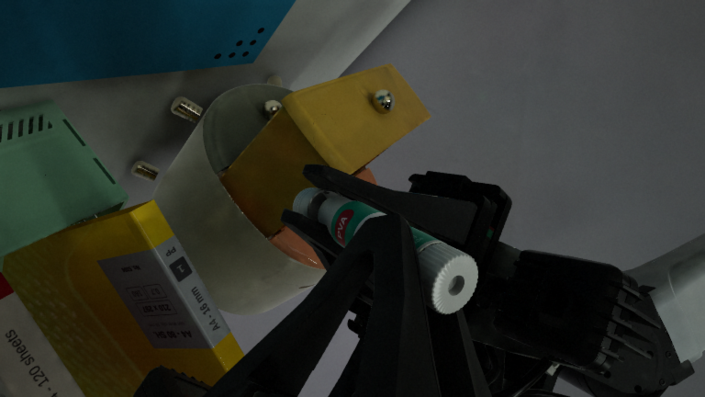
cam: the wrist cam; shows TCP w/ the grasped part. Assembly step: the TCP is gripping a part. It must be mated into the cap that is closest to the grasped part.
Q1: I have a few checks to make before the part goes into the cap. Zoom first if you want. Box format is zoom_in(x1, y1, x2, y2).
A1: zoom_in(280, 150, 380, 250)
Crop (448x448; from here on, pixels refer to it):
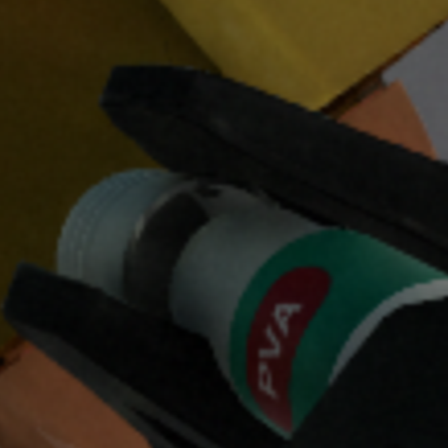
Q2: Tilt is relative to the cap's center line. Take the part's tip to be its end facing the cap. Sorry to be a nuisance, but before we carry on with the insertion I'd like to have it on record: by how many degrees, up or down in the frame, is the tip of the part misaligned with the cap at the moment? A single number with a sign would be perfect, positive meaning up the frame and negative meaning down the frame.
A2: +11°
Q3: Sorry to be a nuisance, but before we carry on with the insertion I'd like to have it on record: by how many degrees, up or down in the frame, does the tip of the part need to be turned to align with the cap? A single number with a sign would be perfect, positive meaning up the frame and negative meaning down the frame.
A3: -11°
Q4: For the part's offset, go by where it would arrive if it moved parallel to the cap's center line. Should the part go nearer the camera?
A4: Yes
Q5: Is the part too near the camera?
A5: No
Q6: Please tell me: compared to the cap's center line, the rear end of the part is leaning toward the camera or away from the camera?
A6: Away
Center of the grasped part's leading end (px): [237, 282]
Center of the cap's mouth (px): [213, 274]
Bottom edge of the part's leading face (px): [215, 358]
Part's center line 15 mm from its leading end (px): [315, 328]
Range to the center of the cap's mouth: 18.5 cm
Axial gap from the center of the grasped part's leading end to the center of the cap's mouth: 2.7 mm
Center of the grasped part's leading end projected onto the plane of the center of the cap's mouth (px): [226, 280]
